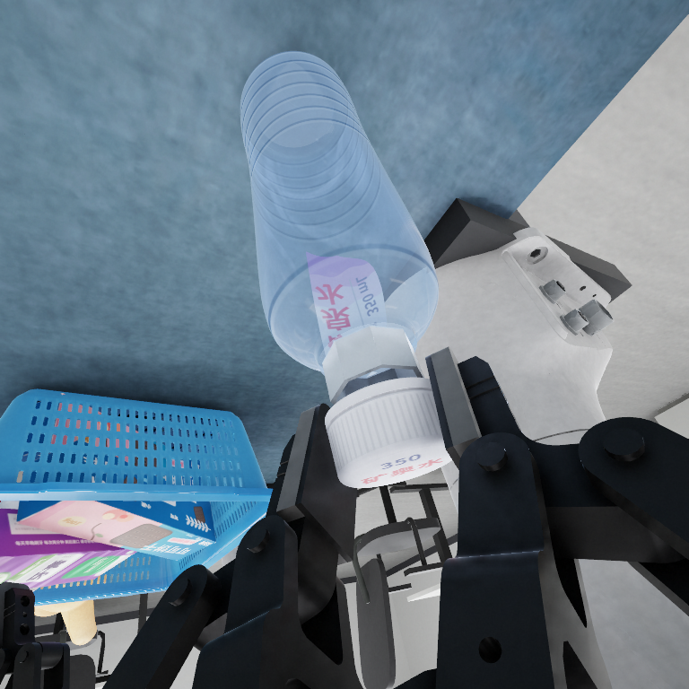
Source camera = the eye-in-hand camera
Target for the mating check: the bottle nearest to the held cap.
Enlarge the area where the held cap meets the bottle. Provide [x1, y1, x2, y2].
[290, 320, 470, 500]
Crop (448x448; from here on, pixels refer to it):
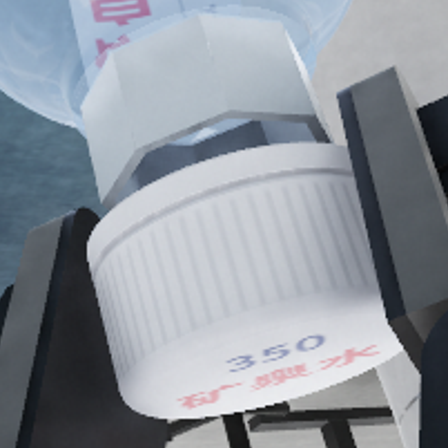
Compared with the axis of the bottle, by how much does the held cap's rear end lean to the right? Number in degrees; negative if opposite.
0
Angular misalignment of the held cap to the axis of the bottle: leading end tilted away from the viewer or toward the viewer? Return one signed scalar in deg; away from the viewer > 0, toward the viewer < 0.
-5
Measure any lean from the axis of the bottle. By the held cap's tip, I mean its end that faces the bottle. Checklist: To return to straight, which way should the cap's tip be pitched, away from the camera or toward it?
The tip should be pitched 5° away from the camera.
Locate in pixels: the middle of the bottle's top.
[222, 180]
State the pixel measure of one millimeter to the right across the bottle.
8.9
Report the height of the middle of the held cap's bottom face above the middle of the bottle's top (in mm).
4.9
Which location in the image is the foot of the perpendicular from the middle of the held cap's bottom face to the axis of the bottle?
[233, 217]
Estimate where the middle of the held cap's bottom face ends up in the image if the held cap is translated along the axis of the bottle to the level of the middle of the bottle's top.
[221, 179]
